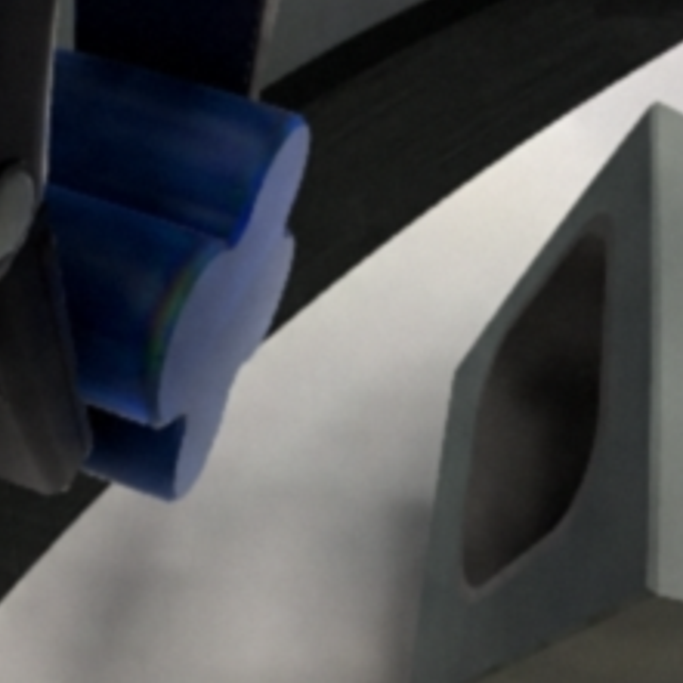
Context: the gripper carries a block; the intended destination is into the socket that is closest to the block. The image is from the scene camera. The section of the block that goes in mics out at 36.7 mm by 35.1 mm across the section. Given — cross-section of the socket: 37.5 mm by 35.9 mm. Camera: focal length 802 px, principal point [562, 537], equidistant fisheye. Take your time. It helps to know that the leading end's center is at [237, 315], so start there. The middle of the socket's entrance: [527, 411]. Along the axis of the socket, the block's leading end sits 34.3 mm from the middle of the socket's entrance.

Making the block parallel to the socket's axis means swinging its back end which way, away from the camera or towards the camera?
Towards
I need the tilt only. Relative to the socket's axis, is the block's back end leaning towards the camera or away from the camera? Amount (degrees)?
9 deg away
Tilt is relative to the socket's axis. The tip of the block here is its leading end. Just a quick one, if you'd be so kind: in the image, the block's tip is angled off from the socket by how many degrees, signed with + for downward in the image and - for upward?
+3°
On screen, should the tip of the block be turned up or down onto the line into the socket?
up
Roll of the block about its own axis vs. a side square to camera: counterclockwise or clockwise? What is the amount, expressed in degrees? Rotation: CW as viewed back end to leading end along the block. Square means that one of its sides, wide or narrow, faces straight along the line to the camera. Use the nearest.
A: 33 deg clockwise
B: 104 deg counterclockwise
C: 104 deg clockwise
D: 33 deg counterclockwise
D
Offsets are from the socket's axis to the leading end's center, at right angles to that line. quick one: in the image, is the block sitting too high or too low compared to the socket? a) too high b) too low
a
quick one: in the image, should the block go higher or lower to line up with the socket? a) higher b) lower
b
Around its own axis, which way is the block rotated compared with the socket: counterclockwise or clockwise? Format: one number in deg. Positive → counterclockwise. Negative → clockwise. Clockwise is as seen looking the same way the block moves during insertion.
-1
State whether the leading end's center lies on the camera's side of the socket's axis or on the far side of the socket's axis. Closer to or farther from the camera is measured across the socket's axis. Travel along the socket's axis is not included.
Camera's side
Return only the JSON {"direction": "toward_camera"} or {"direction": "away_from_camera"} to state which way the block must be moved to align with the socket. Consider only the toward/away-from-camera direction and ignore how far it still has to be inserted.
{"direction": "away_from_camera"}
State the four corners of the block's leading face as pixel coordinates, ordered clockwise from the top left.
[322, 85], [290, 287], [179, 529], [145, 366]
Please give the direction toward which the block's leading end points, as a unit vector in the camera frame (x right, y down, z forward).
[0.92, 0.32, 0.24]
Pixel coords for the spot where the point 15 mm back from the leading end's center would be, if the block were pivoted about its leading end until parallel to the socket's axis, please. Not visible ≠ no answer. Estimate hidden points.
[105, 279]
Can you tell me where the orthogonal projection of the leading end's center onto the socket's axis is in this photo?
[235, 325]
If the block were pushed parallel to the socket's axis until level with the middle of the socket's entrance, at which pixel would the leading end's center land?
[535, 403]
